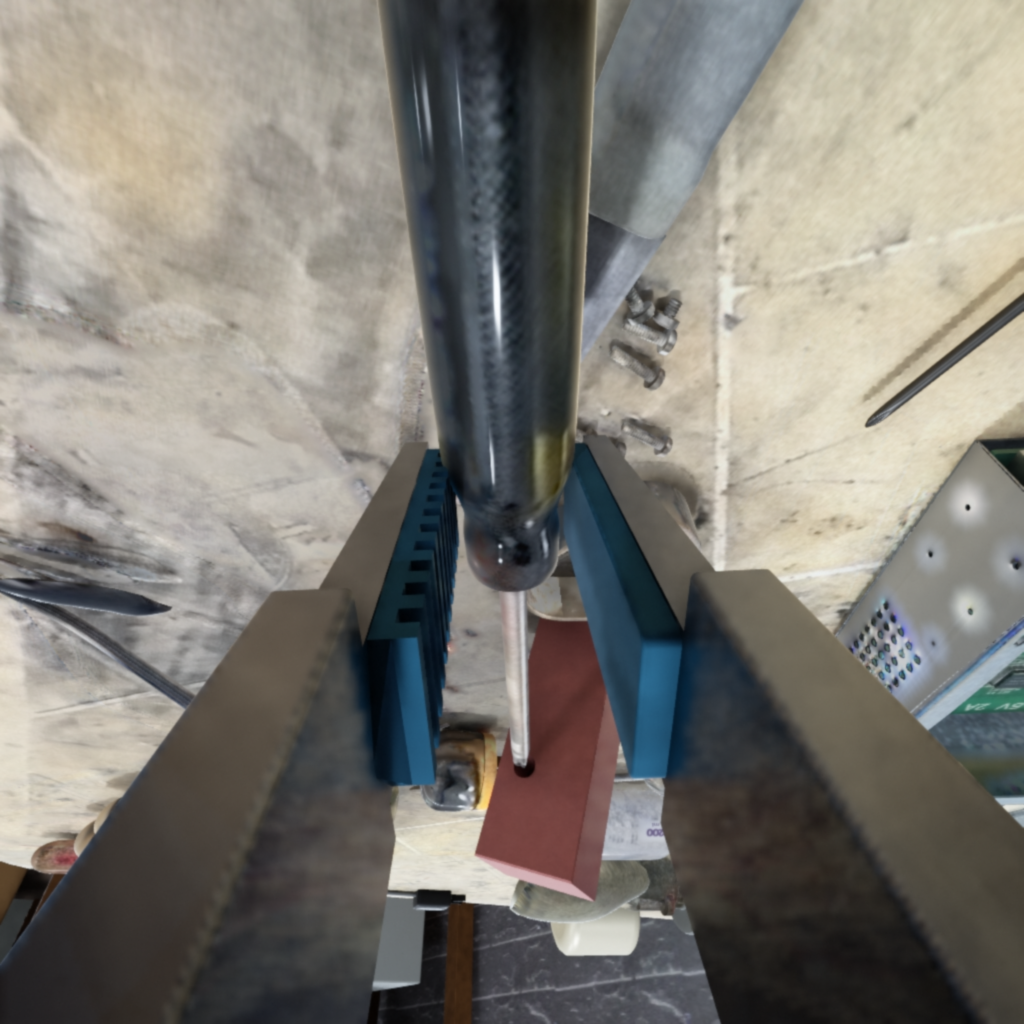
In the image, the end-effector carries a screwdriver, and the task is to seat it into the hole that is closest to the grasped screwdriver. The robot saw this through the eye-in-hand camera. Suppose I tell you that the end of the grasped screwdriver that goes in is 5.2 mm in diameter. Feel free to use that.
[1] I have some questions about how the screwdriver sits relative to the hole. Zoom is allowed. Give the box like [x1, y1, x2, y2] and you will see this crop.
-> [450, 680, 560, 790]
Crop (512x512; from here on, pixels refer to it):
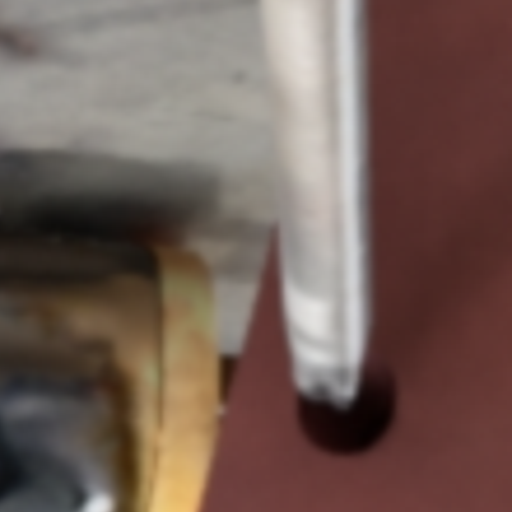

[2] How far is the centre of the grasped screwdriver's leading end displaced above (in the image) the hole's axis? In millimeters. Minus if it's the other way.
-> 0

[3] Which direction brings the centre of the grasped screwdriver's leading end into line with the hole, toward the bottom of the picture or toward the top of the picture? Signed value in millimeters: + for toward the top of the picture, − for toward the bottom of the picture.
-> 0

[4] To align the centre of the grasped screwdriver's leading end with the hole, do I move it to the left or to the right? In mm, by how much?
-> 0 mm

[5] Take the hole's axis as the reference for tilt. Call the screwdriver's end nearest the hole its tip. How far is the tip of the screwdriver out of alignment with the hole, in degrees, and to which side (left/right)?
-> 17 degrees, left
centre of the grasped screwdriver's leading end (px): [332, 392]
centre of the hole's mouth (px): [346, 399]
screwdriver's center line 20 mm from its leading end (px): [327, 270]
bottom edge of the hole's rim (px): [347, 456]
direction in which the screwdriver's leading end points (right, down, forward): [0.03, 0.69, 0.72]
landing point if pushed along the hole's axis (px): [343, 404]
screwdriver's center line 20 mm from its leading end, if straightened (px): [230, 280]
